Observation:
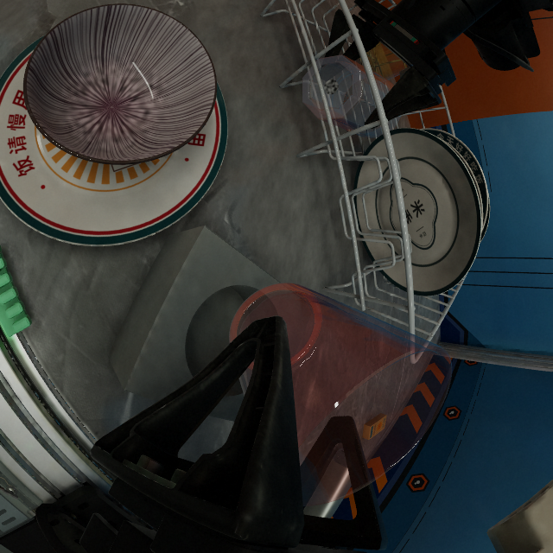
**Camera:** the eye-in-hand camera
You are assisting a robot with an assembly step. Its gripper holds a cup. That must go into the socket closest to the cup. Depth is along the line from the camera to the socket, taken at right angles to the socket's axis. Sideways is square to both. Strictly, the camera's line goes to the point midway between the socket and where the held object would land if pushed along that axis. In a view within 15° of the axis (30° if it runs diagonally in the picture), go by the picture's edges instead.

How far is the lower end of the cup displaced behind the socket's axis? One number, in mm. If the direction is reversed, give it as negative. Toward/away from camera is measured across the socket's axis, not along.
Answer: 15.4
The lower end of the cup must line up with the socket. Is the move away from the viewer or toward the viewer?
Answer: Toward
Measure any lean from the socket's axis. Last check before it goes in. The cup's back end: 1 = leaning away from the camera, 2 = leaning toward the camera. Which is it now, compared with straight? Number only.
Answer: 2
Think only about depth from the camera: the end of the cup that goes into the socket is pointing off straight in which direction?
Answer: Away from the camera
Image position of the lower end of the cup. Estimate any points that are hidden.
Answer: (277, 329)
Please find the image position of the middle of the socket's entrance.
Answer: (238, 342)
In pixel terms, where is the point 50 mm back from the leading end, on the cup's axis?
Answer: (320, 377)
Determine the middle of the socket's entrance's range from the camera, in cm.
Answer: 16.8 cm
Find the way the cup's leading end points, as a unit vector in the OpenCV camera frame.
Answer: [-0.39, -0.30, 0.87]
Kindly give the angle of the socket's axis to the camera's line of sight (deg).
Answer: 37°
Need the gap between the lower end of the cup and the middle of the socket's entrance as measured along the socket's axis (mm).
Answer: 12.6 mm
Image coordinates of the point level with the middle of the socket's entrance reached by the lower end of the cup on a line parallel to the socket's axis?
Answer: (264, 326)
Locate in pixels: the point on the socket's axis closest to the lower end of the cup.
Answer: (250, 347)
